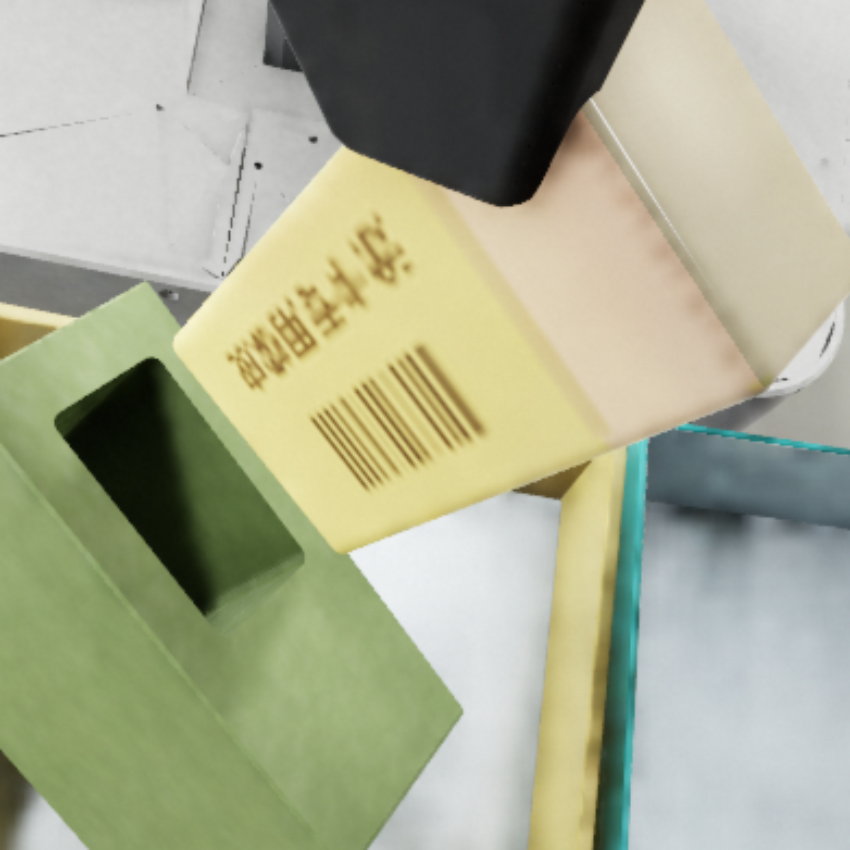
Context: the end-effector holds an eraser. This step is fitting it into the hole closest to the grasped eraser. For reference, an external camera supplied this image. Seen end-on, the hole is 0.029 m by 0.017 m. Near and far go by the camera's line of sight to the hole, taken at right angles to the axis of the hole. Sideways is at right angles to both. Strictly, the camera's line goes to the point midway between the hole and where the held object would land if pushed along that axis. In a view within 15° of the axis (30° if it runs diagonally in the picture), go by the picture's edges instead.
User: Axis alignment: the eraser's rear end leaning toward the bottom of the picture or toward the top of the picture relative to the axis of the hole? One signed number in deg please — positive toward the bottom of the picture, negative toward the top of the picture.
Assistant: 0.0
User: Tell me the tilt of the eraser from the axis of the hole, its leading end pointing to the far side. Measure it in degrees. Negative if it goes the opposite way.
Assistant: 15.3
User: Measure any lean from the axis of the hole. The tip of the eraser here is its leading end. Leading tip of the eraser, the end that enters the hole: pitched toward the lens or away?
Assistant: Away
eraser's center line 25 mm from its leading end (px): (438, 320)
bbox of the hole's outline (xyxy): [48, 352, 309, 642]
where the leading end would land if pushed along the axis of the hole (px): (204, 483)
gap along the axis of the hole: 18.2 mm
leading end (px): (301, 415)
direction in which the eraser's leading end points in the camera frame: [-0.47, 0.12, 0.88]
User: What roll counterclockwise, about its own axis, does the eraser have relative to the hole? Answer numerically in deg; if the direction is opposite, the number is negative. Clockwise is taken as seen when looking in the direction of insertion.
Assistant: 1.9
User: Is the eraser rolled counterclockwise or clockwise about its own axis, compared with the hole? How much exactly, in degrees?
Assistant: 1.9° counterclockwise
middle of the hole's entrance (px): (188, 494)
